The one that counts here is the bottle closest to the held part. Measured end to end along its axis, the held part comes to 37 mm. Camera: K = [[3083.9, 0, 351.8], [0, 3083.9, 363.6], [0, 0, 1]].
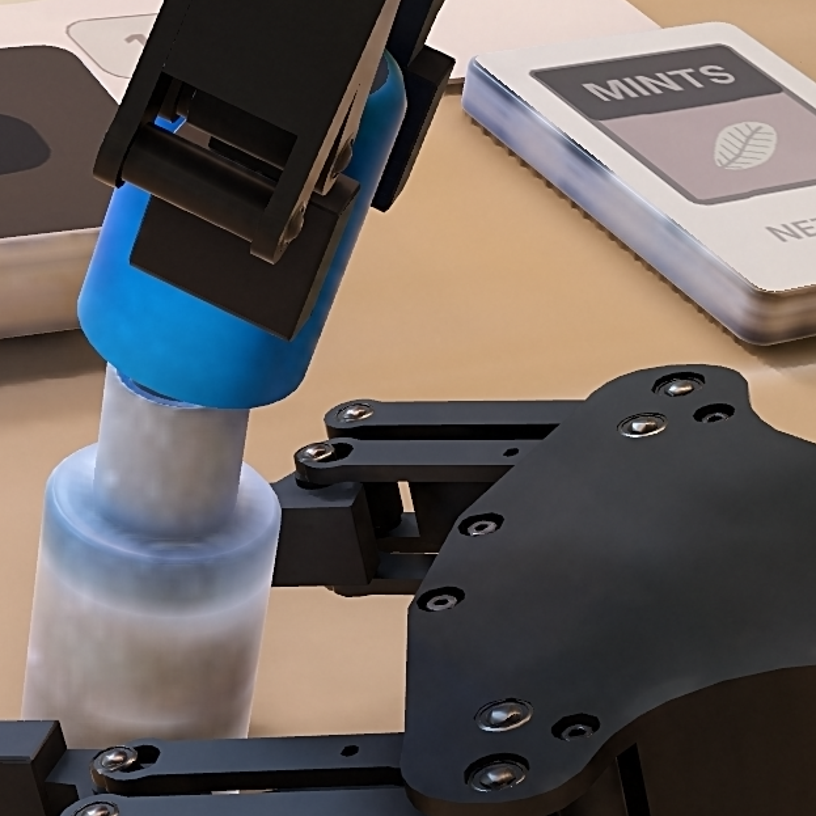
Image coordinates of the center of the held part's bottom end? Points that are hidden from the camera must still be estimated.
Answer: (193, 333)
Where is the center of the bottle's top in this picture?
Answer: (180, 372)
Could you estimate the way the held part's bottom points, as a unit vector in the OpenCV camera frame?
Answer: [-0.31, 0.78, 0.54]
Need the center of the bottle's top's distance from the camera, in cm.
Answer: 33.4 cm
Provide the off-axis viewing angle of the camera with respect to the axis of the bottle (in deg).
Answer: 59°
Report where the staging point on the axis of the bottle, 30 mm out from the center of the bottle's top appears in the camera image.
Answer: (213, 125)
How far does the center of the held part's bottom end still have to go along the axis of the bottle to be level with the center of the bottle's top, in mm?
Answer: 3 mm
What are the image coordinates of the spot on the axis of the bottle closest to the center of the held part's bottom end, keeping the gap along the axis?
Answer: (183, 349)
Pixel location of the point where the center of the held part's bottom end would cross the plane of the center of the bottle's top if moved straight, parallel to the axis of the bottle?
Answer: (190, 356)
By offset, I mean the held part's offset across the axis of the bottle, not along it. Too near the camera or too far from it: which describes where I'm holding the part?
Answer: Too far from it.
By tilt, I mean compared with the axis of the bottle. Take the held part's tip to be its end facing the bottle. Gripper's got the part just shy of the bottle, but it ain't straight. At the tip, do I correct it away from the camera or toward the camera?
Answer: Toward
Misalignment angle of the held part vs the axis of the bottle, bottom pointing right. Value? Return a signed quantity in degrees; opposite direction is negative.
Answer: -10
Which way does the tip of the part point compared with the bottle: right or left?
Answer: Left
